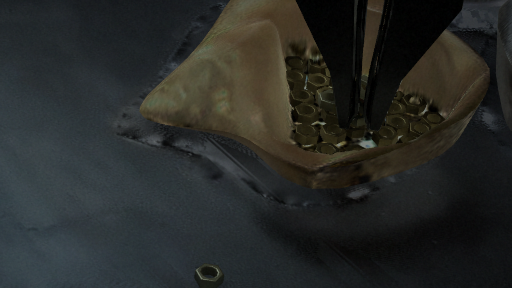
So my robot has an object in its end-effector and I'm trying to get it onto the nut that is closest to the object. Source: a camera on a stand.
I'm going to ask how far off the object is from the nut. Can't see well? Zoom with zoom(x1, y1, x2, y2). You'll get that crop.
zoom(310, 70, 410, 170)
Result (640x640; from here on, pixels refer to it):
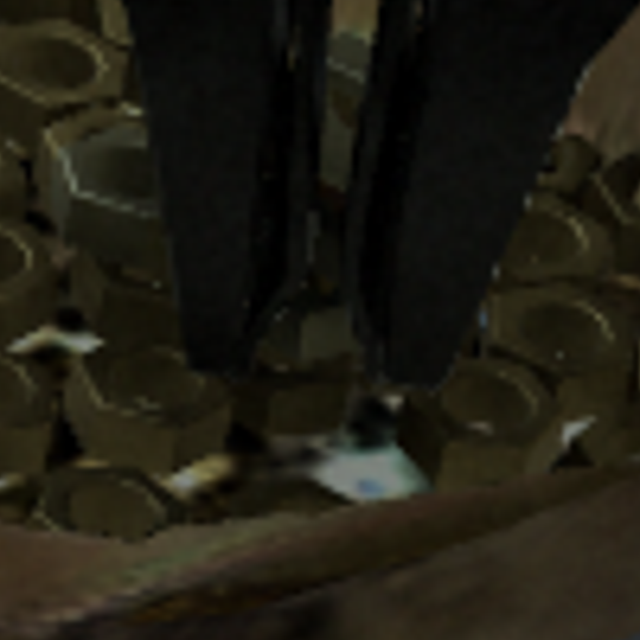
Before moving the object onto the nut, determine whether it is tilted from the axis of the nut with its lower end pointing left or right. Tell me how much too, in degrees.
right, 2.9°
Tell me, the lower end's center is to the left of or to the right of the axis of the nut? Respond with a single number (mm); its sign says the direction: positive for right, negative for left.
0.7
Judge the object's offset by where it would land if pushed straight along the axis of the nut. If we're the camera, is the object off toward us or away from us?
toward us
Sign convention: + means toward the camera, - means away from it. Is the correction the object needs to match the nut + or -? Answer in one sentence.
The correction is -.
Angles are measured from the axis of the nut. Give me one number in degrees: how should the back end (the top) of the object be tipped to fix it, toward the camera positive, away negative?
-7.5°
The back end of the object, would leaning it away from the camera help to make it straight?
Yes
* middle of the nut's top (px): (287, 339)
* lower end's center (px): (306, 308)
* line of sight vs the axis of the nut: 53.9°
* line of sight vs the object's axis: 46.7°
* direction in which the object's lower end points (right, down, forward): [-0.06, 0.71, 0.70]
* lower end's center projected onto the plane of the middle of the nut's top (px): (289, 388)
